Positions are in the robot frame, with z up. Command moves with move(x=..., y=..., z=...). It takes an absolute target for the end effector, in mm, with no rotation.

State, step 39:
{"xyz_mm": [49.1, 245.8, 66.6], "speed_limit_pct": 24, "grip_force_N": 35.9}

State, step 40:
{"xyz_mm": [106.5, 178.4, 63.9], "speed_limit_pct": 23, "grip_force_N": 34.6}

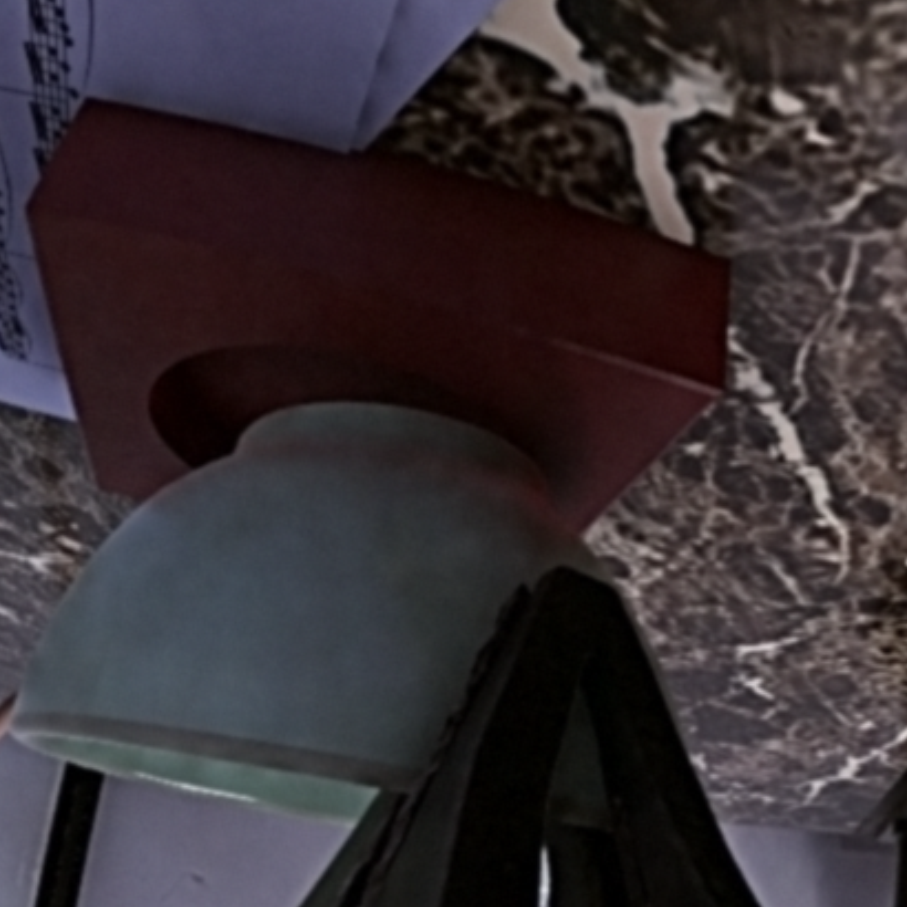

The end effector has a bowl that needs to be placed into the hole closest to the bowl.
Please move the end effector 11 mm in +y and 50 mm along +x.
move(x=156.5, y=189.4, z=63.9)

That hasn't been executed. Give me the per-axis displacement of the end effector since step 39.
[57.4, -67.4, -2.7]

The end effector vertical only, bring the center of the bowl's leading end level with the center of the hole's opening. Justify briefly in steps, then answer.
Now at [106.5, 178.4, 63.9]
Move by [0.0, 0.0, -3.2]
x: 106.5 + 0.0 = 106.5
y: 178.4 + 0.0 = 178.4
z: 63.9 - 3.2 = 60.7
Final answer: move(x=106.5, y=178.4, z=60.7)
